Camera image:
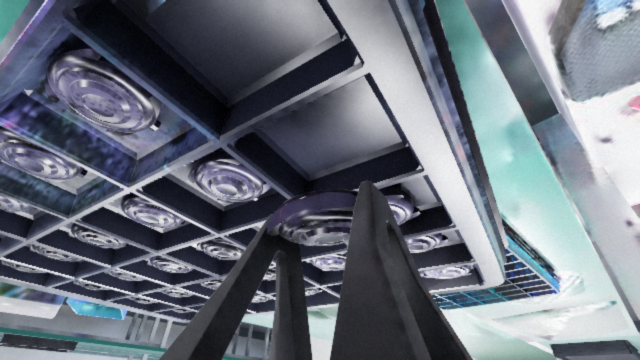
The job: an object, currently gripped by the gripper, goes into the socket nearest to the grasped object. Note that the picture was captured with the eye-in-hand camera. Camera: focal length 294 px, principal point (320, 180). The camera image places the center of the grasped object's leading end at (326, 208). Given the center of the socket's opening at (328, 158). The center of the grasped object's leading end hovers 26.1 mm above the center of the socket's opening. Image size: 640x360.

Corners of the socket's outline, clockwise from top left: (225, 145), (369, 73), (424, 171), (305, 207)
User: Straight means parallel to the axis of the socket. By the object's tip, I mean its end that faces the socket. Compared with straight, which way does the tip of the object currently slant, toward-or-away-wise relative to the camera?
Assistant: Toward the camera
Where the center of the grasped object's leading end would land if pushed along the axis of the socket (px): (328, 158)
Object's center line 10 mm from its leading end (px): (329, 233)
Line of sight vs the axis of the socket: 49°
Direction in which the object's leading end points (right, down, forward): [-0.08, -0.89, 0.45]
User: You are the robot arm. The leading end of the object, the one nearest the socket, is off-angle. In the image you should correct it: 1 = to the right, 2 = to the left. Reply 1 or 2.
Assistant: 1
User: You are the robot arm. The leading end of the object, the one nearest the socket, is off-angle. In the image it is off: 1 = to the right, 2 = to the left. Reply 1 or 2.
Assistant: 2
